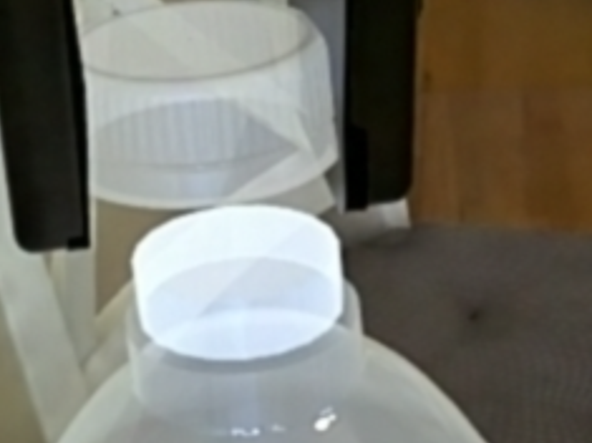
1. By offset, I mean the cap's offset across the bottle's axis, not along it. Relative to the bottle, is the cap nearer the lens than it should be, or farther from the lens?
Nearer
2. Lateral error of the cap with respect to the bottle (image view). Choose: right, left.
Left
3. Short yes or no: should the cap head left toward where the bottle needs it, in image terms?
No
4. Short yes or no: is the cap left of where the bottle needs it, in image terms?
Yes
